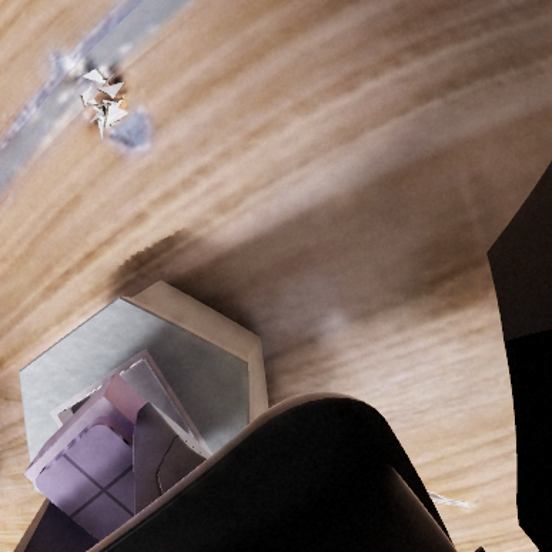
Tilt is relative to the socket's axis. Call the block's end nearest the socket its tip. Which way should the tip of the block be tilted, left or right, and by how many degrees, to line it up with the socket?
Right, 8 degrees
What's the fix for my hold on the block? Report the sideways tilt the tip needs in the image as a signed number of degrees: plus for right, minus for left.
8°
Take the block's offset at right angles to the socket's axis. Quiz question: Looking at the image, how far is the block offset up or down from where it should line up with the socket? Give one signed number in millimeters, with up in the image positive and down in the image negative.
-1 mm
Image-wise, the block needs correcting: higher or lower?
Higher
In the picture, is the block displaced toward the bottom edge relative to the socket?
Yes
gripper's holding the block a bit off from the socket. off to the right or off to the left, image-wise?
to the left
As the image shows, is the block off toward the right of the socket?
No
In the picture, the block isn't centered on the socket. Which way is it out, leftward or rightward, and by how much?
Leftward, 1 mm
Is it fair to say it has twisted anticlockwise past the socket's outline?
Yes
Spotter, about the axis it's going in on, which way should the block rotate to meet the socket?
Clockwise
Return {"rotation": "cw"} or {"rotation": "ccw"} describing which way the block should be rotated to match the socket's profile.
{"rotation": "cw"}
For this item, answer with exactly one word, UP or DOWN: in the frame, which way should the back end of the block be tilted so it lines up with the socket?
UP
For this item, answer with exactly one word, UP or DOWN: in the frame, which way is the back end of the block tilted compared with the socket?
DOWN
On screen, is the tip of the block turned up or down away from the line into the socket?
up
